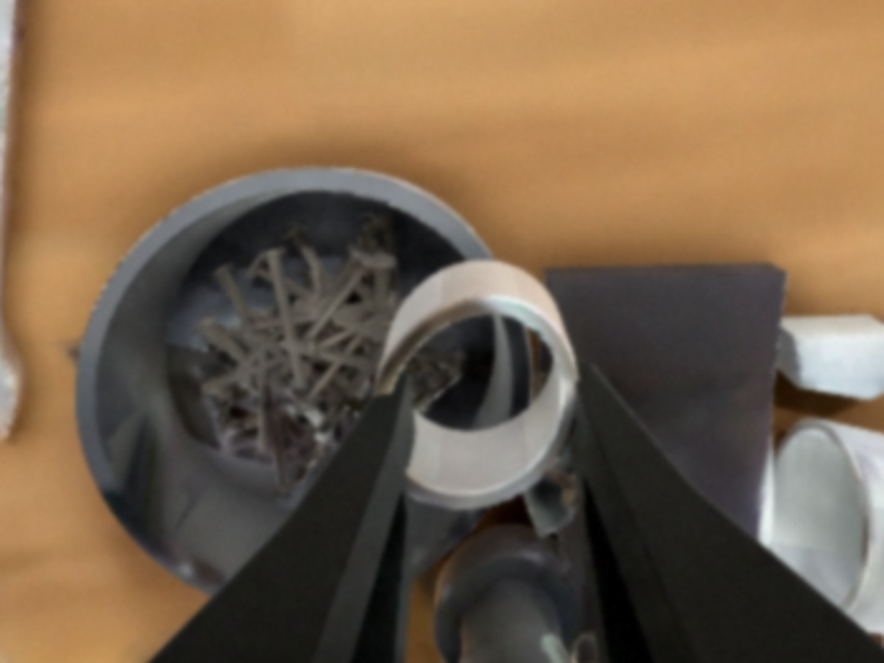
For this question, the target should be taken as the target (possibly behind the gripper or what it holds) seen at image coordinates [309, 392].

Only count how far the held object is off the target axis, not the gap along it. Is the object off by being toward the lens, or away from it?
Toward the lens, 18.0 mm.

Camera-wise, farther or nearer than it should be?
Nearer
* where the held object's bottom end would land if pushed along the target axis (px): (475, 327)
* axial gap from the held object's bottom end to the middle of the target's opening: 10.5 mm
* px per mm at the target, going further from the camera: 5.9
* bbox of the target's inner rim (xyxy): [96, 191, 511, 592]
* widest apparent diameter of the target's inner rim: 418 px
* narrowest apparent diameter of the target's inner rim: 394 px
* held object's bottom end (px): (475, 349)
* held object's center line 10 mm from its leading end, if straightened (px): (476, 374)

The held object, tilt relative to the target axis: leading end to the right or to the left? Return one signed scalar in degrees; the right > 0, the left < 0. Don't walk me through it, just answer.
0
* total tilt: 1°
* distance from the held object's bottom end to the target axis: 30.1 mm
